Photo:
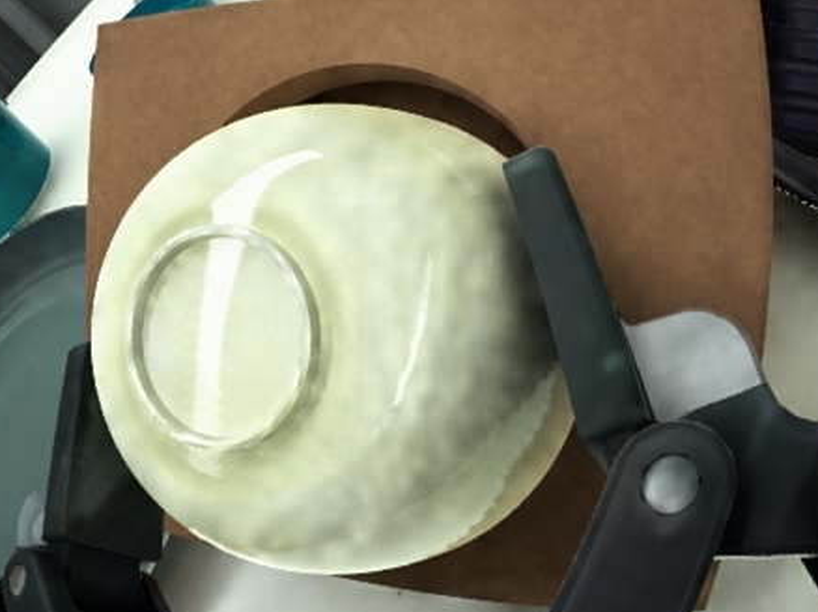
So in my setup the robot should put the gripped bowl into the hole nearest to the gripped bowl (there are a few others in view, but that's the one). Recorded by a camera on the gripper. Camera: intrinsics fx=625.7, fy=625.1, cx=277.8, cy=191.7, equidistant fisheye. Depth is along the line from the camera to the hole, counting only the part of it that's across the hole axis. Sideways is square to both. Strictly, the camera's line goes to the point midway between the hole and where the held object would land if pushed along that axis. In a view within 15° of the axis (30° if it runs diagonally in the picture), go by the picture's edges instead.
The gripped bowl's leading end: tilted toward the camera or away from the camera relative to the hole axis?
Toward
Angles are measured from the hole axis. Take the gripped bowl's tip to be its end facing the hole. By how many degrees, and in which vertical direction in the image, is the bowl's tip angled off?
12° down
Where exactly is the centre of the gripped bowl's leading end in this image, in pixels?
x=343, y=337
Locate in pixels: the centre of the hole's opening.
x=351, y=271
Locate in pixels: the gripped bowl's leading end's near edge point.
x=567, y=235
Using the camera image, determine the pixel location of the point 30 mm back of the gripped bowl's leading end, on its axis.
x=244, y=337
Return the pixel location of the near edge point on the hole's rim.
x=551, y=176
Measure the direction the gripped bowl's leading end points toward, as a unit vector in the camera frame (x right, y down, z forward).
[0.52, 0.20, 0.83]
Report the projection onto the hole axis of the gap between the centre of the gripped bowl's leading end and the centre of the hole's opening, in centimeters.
1.51 cm
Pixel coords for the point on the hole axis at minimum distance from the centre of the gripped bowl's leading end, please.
x=325, y=278
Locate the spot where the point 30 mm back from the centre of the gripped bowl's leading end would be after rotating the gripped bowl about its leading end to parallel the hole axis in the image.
x=271, y=378
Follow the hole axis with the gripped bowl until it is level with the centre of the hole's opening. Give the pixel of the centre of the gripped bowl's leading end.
x=367, y=323
